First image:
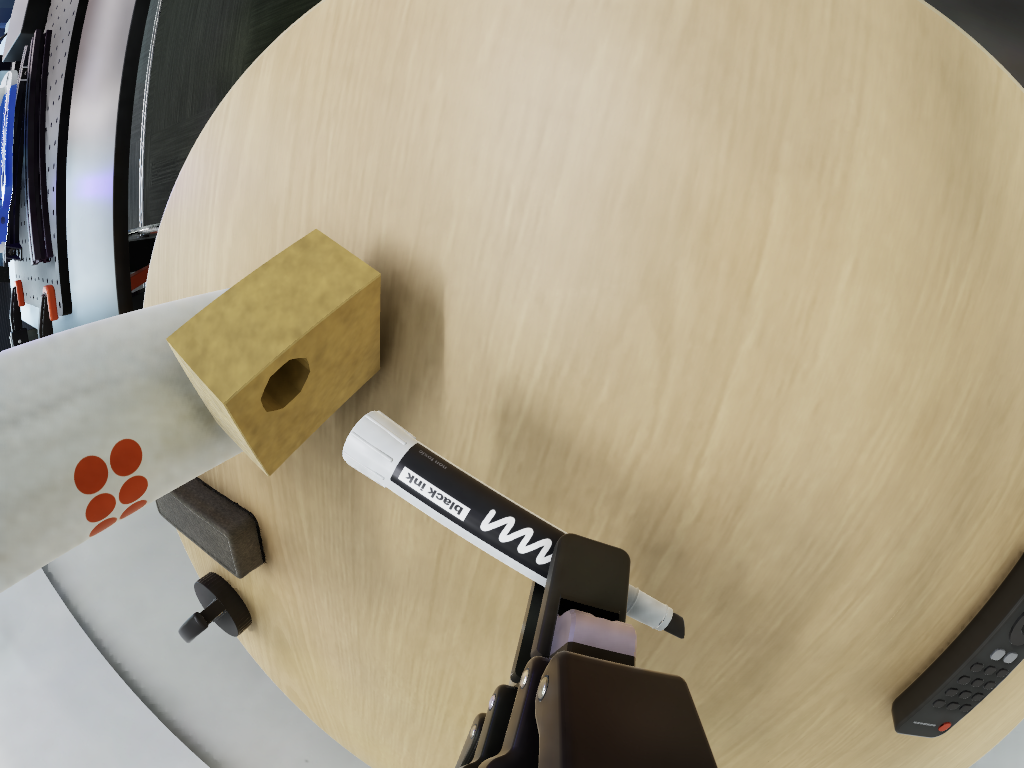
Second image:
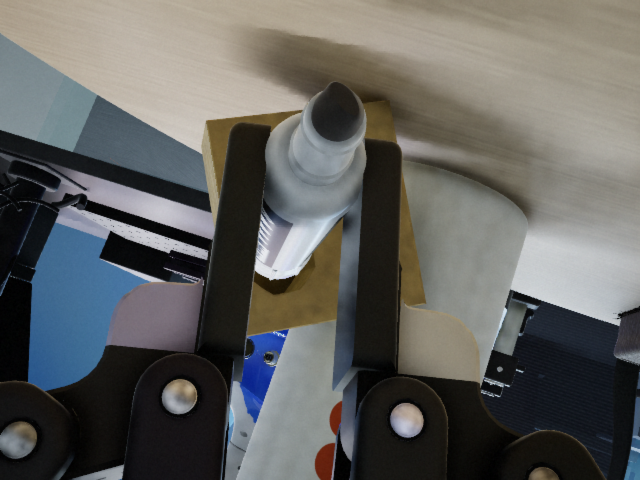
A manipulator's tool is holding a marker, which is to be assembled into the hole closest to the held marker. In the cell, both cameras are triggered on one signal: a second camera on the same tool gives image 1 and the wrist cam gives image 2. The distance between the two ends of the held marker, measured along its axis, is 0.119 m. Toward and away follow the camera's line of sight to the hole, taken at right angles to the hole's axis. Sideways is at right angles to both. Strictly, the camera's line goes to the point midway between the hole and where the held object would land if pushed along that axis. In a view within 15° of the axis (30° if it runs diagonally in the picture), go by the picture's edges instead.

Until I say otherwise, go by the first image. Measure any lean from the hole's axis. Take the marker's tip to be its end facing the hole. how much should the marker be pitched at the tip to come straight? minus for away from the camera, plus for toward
+3°
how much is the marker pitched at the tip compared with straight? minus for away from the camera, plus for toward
-3°
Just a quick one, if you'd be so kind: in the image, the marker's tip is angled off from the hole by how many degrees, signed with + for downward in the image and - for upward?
+5°
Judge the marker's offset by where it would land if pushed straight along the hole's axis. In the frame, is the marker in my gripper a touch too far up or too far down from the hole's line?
up
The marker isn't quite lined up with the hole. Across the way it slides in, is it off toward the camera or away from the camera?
toward
